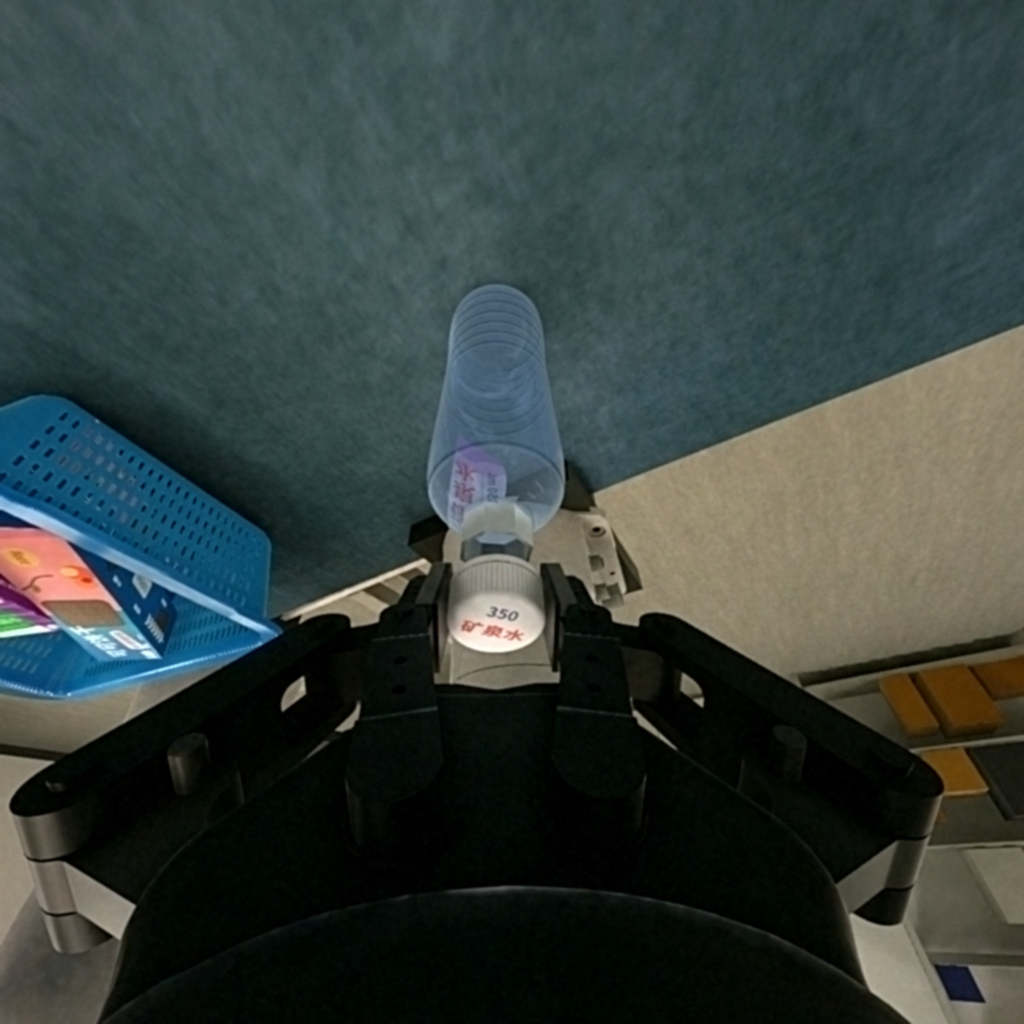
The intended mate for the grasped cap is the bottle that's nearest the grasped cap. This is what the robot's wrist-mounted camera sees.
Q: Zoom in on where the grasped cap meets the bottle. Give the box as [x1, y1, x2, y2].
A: [420, 510, 570, 660]
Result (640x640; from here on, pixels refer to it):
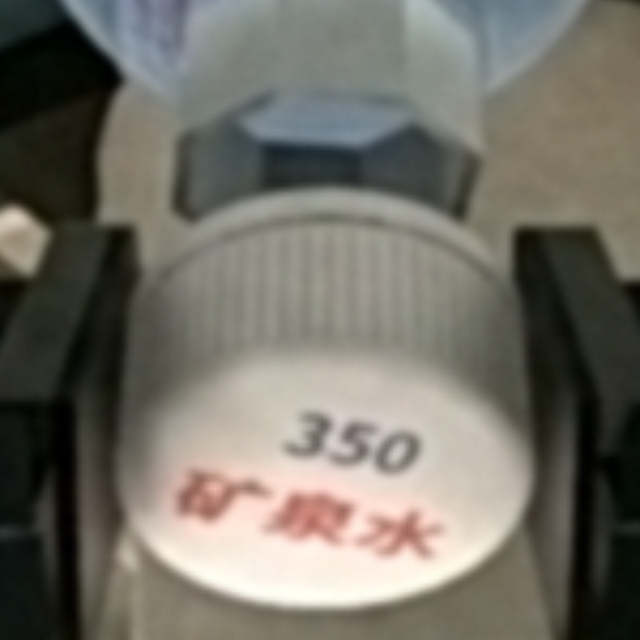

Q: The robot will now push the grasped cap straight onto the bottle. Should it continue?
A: No. Tilt the grasped cap's rear end 10° farther from the camera, pivoting on its leading end. Shift the grasped cap 6.6 mm closer to the camera. Then slide it straight on.
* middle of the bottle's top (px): (324,184)
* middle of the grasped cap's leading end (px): (325,327)
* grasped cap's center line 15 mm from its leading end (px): (326,473)
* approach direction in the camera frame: [-0.02, -0.75, 0.66]
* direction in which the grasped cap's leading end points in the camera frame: [-0.03, -0.62, 0.78]
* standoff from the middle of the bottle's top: 10.0 mm
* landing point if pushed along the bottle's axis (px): (326,228)
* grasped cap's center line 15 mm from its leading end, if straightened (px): (325,492)
